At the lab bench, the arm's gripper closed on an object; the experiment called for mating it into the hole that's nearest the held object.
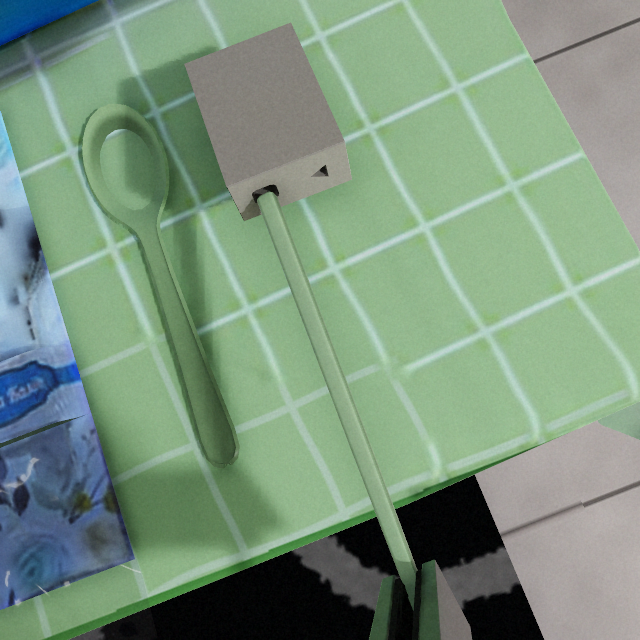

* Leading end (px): (266, 196)
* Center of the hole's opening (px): (265, 194)
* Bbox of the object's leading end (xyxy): [254, 188, 277, 204]
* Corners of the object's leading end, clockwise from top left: (254, 197), (270, 188), (277, 195), (261, 204)
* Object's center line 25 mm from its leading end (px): (288, 255)
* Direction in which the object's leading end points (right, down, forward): [-0.34, -0.88, 0.35]
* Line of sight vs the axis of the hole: 54 deg
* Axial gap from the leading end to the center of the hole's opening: 1 mm
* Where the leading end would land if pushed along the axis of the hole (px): (265, 193)
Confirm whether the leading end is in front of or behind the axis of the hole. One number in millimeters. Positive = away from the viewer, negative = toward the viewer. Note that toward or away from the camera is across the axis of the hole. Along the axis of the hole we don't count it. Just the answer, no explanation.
0
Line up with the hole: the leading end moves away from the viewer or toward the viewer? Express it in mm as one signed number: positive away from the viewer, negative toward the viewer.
0
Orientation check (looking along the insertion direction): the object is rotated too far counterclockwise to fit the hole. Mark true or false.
True
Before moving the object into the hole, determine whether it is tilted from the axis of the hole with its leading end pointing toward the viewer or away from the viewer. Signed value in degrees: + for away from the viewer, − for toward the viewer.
-4
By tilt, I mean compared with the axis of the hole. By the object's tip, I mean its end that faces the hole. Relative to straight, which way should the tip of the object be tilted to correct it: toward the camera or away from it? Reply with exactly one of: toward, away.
away
